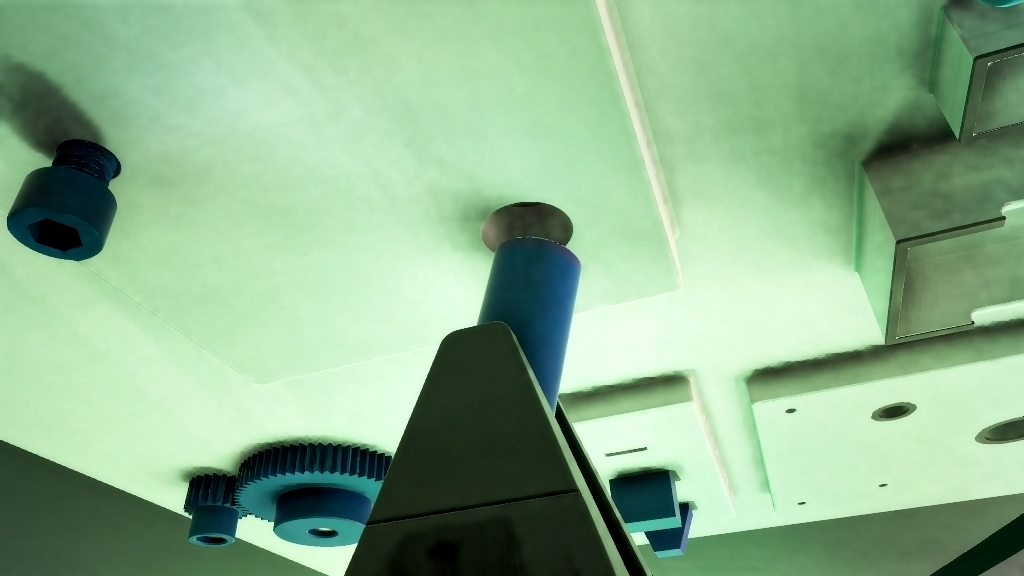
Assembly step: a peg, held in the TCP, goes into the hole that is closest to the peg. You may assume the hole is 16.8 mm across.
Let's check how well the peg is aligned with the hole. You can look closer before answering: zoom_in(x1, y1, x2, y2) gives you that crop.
zoom_in(370, 150, 610, 390)
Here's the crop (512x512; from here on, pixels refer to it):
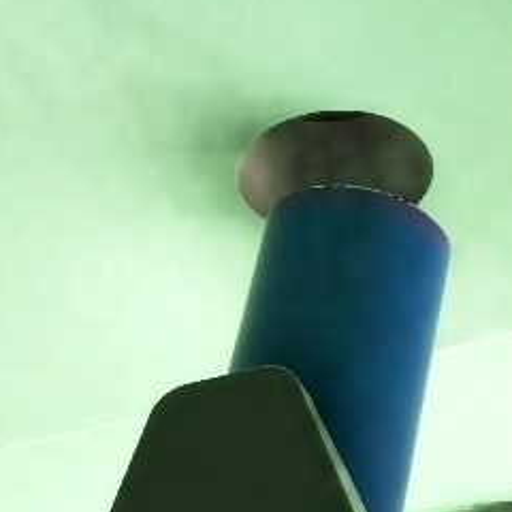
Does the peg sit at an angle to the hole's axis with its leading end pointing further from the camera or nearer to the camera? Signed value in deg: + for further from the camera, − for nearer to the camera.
-4
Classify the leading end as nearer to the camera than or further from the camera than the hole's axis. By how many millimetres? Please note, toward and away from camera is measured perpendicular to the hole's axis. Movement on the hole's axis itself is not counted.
further, 2 mm
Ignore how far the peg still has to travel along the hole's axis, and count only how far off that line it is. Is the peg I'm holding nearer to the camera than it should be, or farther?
It's farther than it should be.
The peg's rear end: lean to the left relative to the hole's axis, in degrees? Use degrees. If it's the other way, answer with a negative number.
14
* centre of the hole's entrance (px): (334, 176)
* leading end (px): (359, 236)
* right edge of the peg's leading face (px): (452, 248)
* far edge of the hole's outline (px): (339, 235)
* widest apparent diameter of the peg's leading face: 188 px
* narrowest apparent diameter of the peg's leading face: 99 px
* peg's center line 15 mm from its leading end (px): (326, 390)
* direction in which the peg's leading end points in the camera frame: [0.20, -0.85, 0.49]
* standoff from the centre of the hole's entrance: 5 mm
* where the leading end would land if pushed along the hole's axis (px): (355, 189)
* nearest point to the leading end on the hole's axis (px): (337, 224)
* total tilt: 14°
